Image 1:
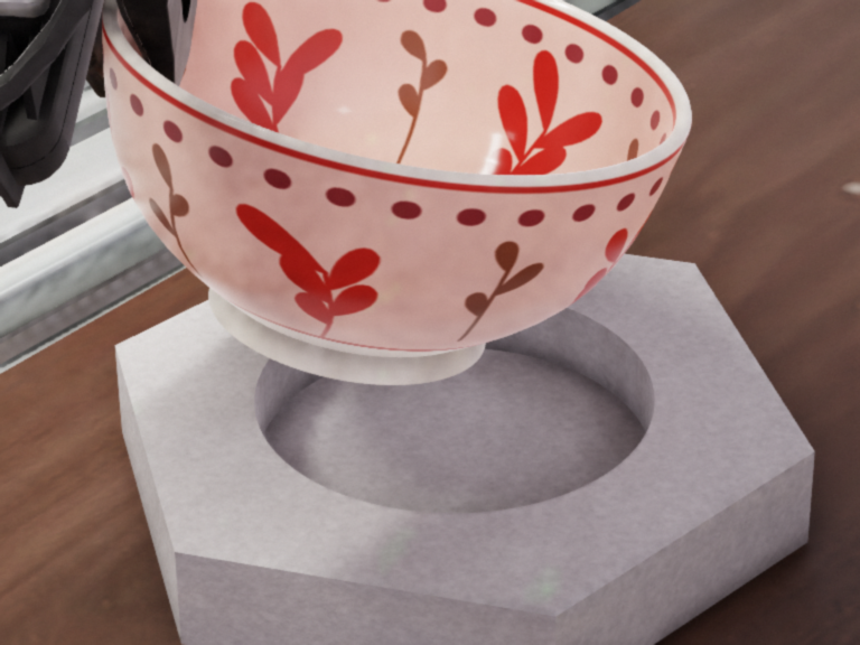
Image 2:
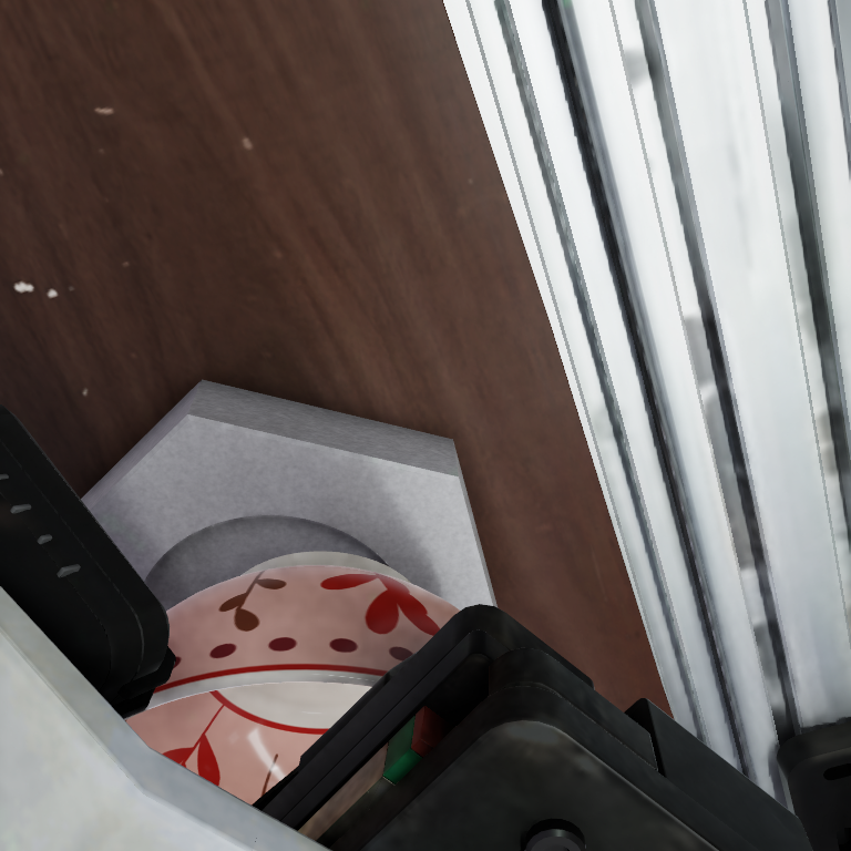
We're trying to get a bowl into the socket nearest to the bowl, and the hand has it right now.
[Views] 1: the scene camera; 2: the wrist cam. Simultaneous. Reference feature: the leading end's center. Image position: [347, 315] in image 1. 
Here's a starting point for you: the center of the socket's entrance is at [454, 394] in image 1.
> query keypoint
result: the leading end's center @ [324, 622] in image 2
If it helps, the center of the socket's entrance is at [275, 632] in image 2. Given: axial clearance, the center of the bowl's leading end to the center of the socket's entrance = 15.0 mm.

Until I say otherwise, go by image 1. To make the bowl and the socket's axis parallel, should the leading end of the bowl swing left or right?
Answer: right
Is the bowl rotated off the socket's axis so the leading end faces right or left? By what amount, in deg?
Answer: left, 12°
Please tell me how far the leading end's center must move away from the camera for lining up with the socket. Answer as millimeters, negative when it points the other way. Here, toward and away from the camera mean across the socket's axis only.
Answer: -6.1
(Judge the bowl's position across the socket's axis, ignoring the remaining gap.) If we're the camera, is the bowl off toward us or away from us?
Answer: away from us
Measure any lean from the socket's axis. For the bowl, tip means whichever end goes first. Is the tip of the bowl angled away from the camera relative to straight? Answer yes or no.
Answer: no
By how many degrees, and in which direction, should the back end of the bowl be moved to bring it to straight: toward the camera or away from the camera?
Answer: 6°, toward the camera
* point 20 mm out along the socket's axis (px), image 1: [453, 309]
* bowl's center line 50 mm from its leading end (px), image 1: [394, 82]
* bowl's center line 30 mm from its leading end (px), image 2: [318, 721]
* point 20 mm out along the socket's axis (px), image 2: [268, 680]
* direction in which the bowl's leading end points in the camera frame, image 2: [-0.03, -0.64, 0.77]
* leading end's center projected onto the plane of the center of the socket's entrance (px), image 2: [327, 588]
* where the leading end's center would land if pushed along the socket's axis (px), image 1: [349, 379]
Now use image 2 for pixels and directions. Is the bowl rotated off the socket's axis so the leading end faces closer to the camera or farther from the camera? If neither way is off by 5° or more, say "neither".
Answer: closer
